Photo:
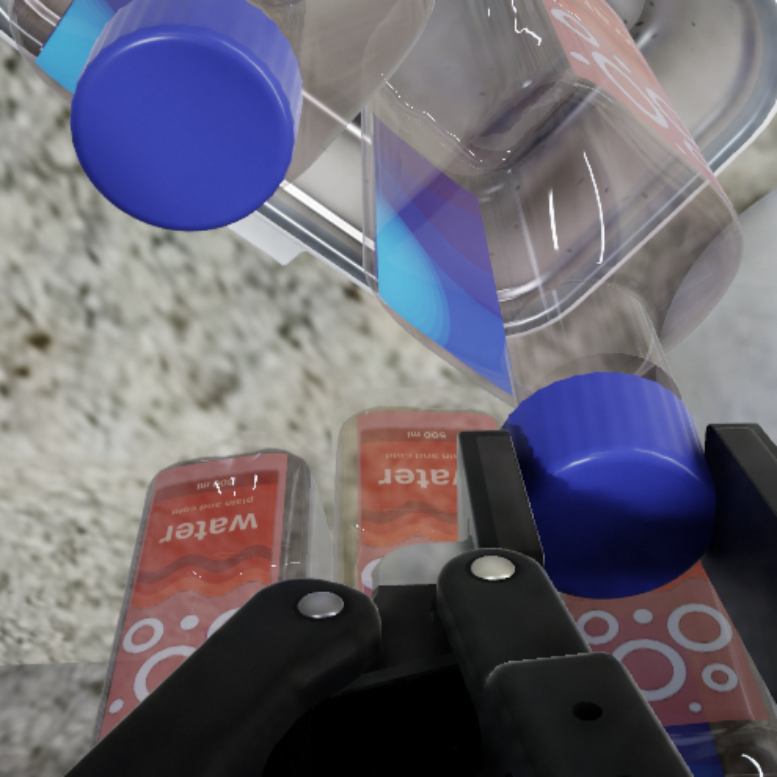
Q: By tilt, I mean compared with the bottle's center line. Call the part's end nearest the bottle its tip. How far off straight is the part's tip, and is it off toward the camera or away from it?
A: 2°, toward the camera
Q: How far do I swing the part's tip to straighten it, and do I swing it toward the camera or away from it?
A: 2°, away from the camera
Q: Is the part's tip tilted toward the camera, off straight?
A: Yes.
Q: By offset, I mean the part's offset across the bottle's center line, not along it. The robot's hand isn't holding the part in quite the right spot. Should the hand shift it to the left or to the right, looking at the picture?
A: It should shift it to the right.
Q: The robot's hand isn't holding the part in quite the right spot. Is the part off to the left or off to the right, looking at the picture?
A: It's off to the left.
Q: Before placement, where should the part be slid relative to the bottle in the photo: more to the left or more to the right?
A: It should be slid more to the right.
